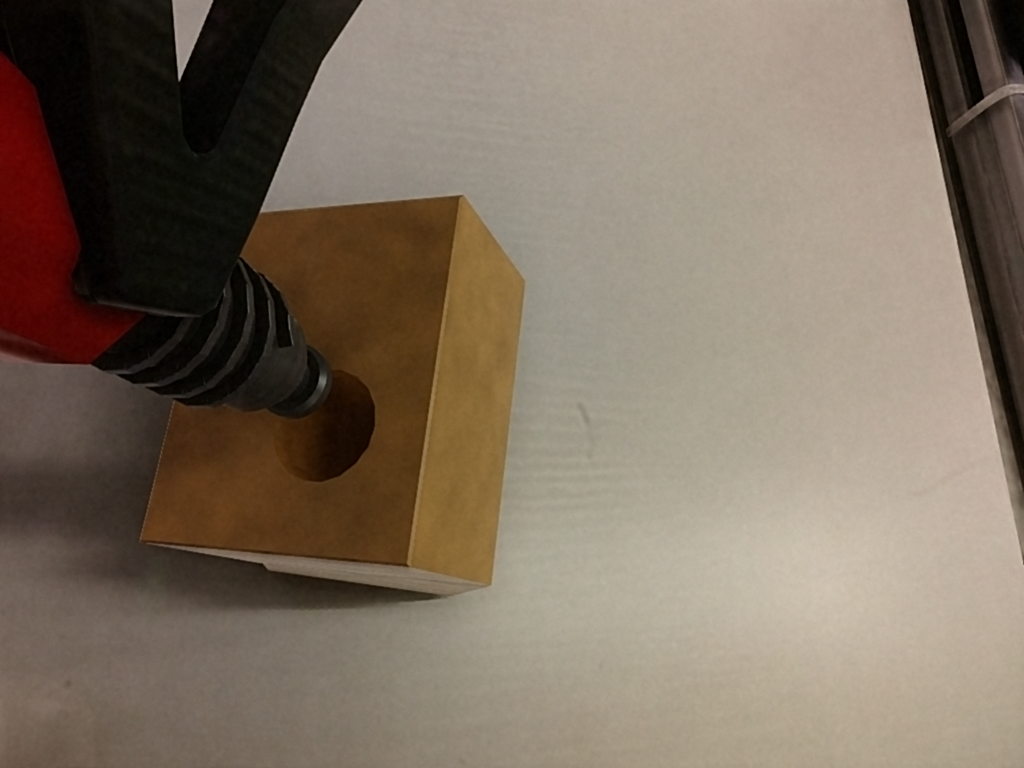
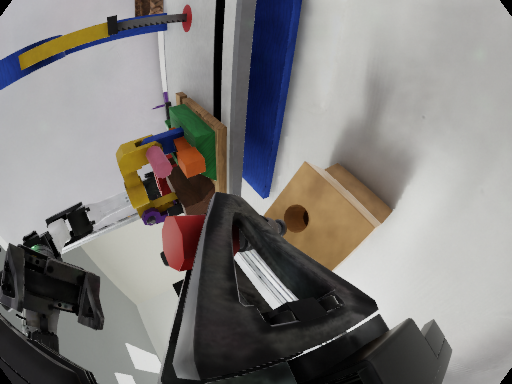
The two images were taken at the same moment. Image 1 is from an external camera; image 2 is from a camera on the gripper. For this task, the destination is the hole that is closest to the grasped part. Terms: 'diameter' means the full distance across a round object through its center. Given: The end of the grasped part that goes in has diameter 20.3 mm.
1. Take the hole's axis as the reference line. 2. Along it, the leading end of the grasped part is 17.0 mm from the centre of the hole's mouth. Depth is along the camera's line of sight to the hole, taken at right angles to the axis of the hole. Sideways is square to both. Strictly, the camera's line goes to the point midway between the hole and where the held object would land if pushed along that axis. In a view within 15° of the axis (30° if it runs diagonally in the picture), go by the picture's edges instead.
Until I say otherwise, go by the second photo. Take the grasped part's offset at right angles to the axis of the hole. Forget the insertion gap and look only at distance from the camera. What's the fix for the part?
Move it toward the camera.

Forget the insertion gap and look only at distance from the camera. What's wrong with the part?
Too far from the camera.

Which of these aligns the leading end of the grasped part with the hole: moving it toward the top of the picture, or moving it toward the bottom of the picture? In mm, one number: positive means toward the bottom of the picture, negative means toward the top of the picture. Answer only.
-5
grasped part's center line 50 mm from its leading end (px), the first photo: (57, 242)
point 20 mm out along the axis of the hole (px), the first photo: (255, 391)
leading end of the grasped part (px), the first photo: (300, 384)
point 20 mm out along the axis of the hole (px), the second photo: (281, 219)
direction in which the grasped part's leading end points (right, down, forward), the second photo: [0.70, 0.02, 0.71]

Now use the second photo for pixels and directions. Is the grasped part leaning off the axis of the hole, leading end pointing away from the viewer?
no

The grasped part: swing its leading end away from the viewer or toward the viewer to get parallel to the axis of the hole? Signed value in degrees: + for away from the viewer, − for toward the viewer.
4.8
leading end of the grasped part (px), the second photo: (280, 227)
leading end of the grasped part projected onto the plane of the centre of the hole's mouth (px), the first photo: (353, 413)
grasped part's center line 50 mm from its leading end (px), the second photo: (220, 237)
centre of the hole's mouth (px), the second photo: (295, 218)

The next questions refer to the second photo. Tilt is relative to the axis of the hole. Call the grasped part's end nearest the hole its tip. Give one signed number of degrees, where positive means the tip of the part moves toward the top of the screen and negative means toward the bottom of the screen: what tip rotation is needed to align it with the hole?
-2.4

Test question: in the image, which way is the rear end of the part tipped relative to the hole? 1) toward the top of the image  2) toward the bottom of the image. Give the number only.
2
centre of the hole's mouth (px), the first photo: (323, 424)
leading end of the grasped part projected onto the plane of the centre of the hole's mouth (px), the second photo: (293, 226)
